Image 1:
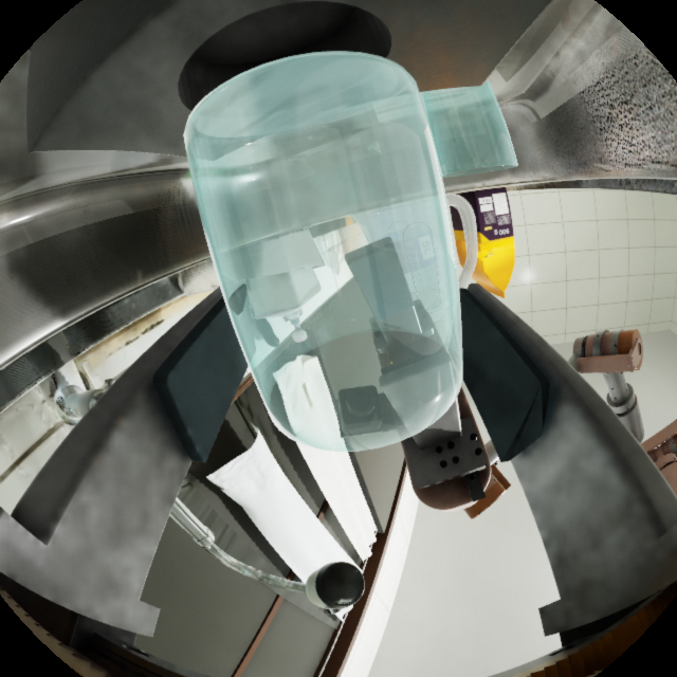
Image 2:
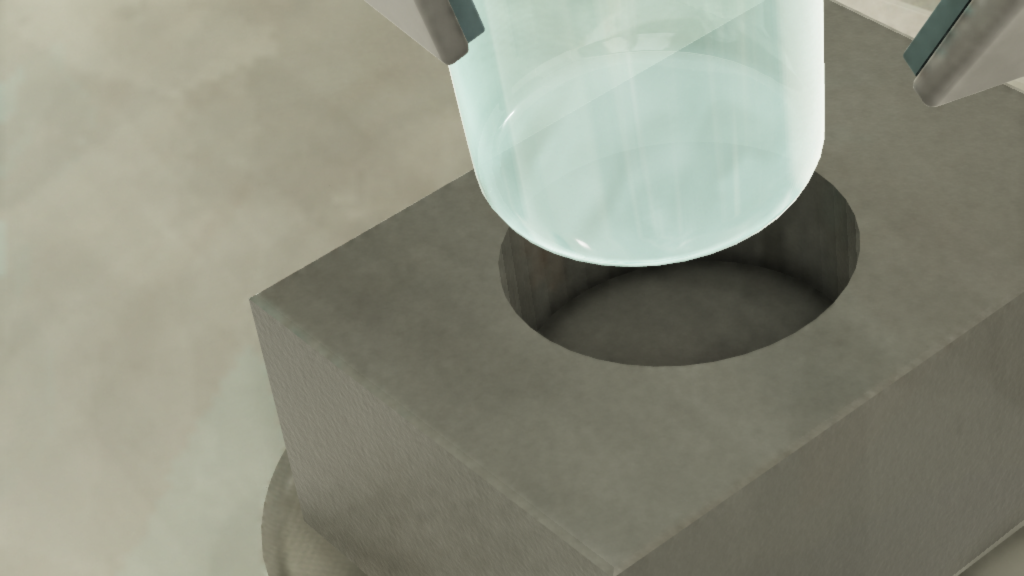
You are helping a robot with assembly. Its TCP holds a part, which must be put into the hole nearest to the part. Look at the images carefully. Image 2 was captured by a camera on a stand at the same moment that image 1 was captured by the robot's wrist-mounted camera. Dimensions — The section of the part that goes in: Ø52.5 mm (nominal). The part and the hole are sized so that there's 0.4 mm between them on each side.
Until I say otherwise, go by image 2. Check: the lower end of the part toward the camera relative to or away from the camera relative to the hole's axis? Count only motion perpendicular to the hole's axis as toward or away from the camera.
away

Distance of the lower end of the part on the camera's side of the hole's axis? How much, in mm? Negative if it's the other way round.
-5.5

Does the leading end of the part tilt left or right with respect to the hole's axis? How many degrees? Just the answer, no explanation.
right, 0.7°

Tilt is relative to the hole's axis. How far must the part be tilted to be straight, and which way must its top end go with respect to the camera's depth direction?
4.9 degrees, top end away from the camera

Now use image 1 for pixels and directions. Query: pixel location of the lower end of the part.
(298, 102)

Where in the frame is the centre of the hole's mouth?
(286, 70)

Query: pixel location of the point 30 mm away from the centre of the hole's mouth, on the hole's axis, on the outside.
(318, 172)

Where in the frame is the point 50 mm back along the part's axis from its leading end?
(346, 305)

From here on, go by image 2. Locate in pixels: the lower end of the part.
(649, 154)

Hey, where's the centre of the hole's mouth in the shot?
(677, 247)

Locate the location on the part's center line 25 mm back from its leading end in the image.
(632, 18)

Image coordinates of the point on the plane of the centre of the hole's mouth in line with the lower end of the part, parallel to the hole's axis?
(657, 226)

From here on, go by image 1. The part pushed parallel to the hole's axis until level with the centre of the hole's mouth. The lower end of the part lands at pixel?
(283, 59)

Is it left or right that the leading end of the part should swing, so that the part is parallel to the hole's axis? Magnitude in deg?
left, 2.9°

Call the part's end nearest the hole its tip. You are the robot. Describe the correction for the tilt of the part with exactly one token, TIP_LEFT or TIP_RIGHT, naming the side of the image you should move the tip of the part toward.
TIP_LEFT
